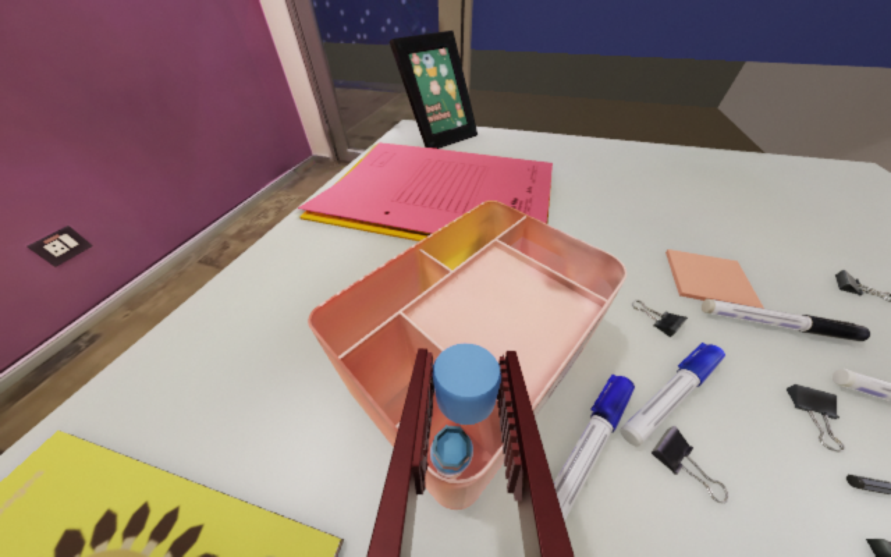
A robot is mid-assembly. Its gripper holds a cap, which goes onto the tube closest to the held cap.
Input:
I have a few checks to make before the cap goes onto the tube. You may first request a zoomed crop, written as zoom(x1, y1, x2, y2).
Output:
zoom(380, 320, 540, 480)
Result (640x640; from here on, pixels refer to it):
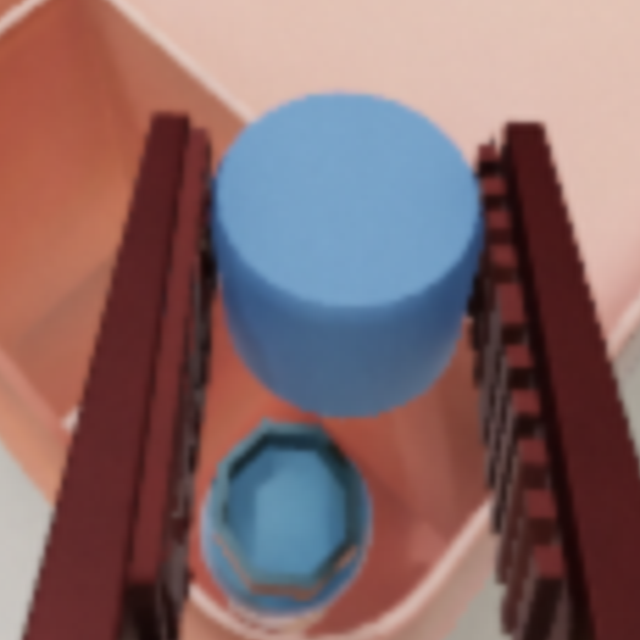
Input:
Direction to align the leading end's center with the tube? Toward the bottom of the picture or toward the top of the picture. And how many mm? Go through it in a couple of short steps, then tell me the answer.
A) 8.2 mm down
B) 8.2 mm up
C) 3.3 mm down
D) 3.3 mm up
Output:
Leading end at [341, 311], tube at [287, 500]
Gap along the axis ≈ 44.8 mm
Pushed straight on, it lands at [327, 433]
Its miss has a component of 66.8 px toward the top of the picture
Scale that way ≈ 8.1 px/mm
Offset = 66.8 / 8.1 = 8.2 mm
Answer: A
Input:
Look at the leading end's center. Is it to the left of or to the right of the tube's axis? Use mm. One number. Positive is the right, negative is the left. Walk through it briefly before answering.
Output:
Leading end at [341, 311], tube at [287, 500]
Gap along the axis ≈ 44.8 mm
Pushed straight on, it lands at [327, 433]
Its miss has a component of 41.9 px to the right
Scale that way ≈ 7.3 px/mm
Offset = 41.9 / 7.3 = 5.7 mm
Answer: +5.7
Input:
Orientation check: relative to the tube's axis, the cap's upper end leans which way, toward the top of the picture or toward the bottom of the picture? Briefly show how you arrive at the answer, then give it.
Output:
Leading end at [341, 311]
20 mm back along its center line: [346, 195]
If it were straight, that would be at [350, 234]
The difference has a component of 41.2 px toward the top of the picture
At about 9.66 px/mm, that's 41.2 / 9.66 = 4.3 mm
Its upper end leans asin(4.3 / 20) = 12° that way, so its leading end points toward the bottom of the picture
Answer: up
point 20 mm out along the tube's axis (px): [289, 457]
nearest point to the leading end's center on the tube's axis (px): [291, 391]
